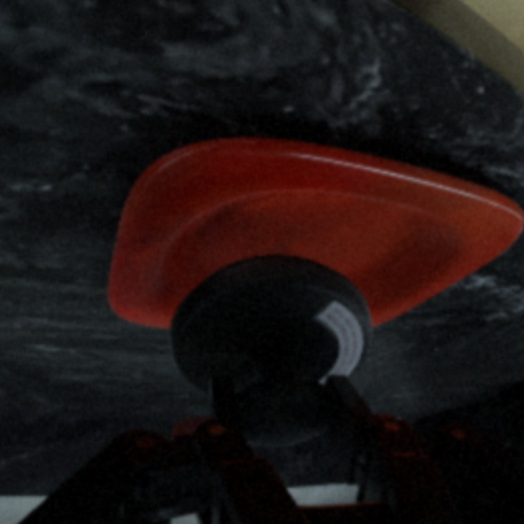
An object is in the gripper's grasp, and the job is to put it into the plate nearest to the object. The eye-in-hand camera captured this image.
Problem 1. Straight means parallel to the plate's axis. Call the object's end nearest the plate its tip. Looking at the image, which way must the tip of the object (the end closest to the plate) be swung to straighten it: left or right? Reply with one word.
right
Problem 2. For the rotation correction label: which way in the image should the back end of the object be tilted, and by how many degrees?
Left, 4°
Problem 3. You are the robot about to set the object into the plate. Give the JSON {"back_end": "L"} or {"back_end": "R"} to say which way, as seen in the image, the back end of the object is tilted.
{"back_end": "R"}
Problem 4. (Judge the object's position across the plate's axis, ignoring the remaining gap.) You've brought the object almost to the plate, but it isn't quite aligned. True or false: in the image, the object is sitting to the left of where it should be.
True
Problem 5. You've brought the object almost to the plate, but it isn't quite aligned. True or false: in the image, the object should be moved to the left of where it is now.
False
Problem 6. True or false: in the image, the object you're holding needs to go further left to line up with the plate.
False
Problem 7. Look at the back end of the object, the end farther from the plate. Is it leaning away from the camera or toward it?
Toward it
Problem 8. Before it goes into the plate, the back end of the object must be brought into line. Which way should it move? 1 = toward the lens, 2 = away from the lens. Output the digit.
2
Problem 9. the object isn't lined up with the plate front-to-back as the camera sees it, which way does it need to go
back, away from the camera
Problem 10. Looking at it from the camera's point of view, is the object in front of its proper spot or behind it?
front
